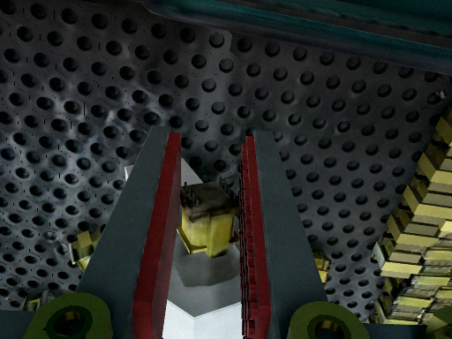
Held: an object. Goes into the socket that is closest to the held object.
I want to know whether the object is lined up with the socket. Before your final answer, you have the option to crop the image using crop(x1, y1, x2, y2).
crop(130, 109, 360, 339)
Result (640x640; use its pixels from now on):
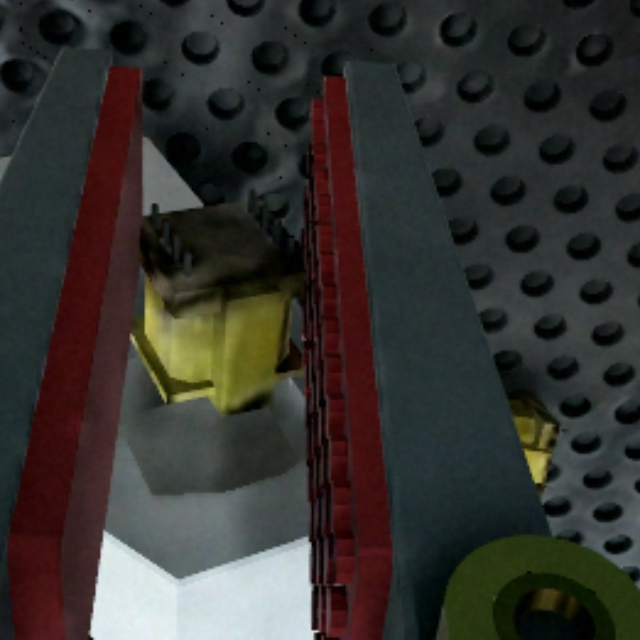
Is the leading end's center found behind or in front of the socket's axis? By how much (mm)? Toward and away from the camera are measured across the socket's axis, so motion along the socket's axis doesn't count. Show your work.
Leading end at (215, 361), socket at (211, 408)
Gap along the axis ≈ 12.3 mm
Pushed straight in, it lands at (212, 445)
Its miss has a component of 36.5 px toward the viewer
Scale that way ≈ 6.73 px/mm
Offset = 36.5 / 6.73 = 5.4 mm
Final answer: 5.4 mm in front
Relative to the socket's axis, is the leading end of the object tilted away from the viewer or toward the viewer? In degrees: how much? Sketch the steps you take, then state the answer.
If it were straight, the object would be seen about 47° from end-on
It's seen about 55° from end-on
Its back end leans 55 - 47 = 8° away from the viewer, so its leading end points toward the viewer
Final answer: 8 deg toward
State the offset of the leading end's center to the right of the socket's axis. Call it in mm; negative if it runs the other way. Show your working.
Leading end at (215, 361), socket at (211, 408)
Gap along the axis ≈ 12.3 mm
Pushed straight in, it lands at (212, 445)
Its miss has a component of 1.6 px to the right
Scale that way ≈ 9.11 px/mm
Offset = 1.6 / 9.11 = 0.2 mm
Final answer: 0.2
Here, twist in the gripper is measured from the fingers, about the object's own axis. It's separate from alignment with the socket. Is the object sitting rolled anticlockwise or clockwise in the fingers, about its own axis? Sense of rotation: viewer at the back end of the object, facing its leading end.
anticlockwise
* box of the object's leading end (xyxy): [128, 311, 305, 417]
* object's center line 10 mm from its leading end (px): (219, 277)
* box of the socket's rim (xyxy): [102, 334, 324, 494]
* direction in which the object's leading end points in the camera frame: [-0.06, 0.89, 0.45]
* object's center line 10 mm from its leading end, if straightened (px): (217, 286)
